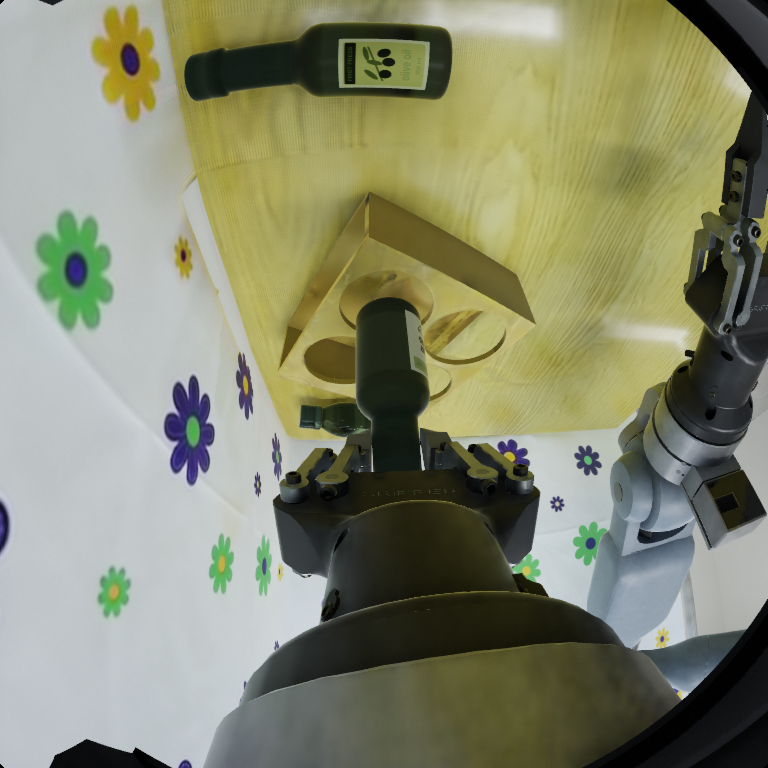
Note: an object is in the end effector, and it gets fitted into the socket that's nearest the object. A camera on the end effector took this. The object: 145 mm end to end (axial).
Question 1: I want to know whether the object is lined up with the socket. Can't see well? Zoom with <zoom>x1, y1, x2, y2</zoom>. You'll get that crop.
<zoom>270, 220, 570, 520</zoom>
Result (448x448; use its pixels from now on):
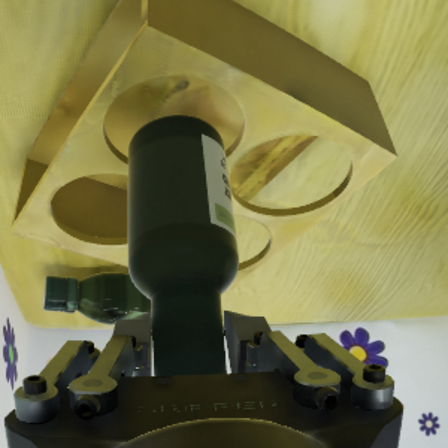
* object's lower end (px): [175, 143]
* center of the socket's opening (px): [174, 130]
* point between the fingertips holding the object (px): [186, 318]
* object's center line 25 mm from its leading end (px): [178, 183]
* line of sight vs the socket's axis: 45°
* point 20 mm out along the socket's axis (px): [175, 160]
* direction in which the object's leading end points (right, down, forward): [-0.04, -0.85, 0.53]
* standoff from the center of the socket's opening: 2.8 mm
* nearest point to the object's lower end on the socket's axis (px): [174, 134]
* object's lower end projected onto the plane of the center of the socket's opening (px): [175, 139]

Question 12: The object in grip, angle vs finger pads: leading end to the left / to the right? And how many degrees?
1° left

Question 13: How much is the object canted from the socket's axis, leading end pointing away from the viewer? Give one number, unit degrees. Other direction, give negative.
-1

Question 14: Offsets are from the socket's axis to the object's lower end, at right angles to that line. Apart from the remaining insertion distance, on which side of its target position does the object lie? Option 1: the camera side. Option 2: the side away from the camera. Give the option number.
2
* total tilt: 1°
